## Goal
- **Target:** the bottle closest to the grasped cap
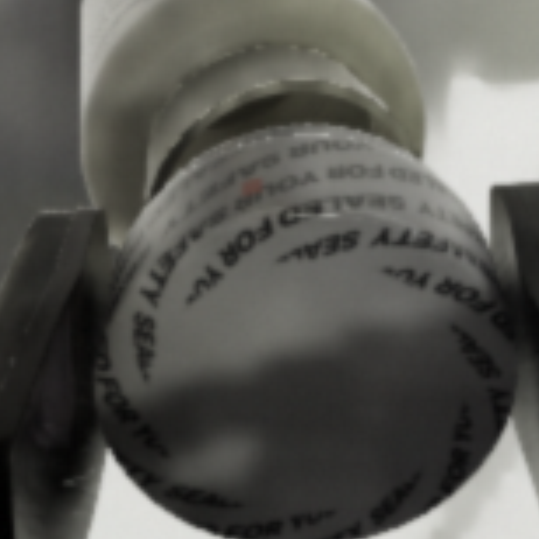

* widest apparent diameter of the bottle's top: 293 px
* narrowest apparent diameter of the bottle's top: 255 px
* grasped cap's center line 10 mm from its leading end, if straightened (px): (325, 326)
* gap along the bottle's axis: 7.3 mm
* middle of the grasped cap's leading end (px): (304, 273)
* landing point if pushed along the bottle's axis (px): (291, 240)

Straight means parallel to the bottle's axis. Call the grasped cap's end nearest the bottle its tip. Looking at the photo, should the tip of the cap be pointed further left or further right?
It should be pointed further left.

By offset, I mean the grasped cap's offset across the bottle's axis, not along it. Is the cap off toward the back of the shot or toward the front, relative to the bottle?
Toward the back
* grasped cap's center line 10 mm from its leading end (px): (306, 337)
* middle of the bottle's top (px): (291, 217)
